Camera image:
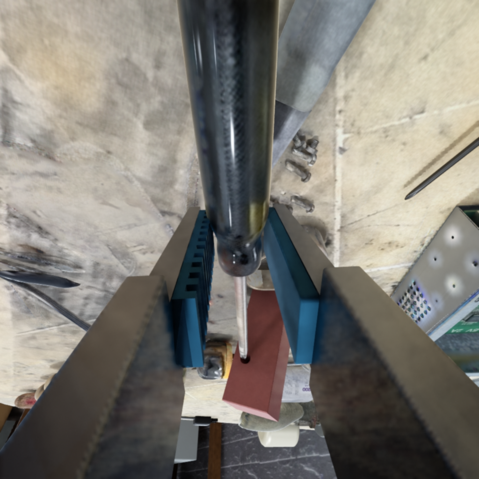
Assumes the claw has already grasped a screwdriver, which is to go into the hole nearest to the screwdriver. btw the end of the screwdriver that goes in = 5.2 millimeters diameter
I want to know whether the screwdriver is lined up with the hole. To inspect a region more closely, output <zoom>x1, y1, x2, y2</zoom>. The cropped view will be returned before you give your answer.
<zoom>190, 300, 290, 400</zoom>
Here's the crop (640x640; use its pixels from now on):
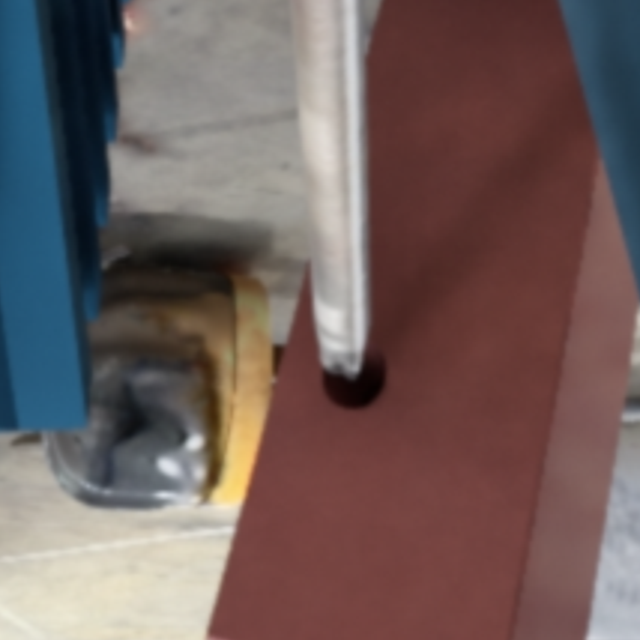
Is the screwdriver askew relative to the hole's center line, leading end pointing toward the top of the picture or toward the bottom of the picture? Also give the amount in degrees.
1° down
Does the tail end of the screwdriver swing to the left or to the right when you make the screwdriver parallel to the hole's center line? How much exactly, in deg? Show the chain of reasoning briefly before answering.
Leading end at (345,369)
50 mm back along its center line: (335,141)
If it were straight, that would be at (156,161)
The difference has a component of 171.9 px to the right
At about 11.77 px/mm, that's 171.9 / 11.77 = 14.6 mm
Its tail end leans asin(14.6 / 50) = 17° that way, so its leading end points to the left
Answer: 17° left
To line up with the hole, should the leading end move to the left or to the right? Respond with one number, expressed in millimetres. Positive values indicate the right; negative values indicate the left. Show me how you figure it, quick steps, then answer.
Leading end at (345,369), hole at (354,373)
Gap along the axis ≈ 2.3 mm
Pushed straight in, it lands at (352,376)
Its miss has a component of 2.5 px to the left
Scale that way ≈ 9.34 px/mm
Offset = 2.5 / 9.34 = 0.3 mm
Answer: 0.3
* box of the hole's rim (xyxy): [322, 338, 387, 409]
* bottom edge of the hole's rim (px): (355,410)
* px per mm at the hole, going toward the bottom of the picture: 10.1
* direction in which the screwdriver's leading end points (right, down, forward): [0.03, 0.69, 0.72]
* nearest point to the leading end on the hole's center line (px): (347,365)
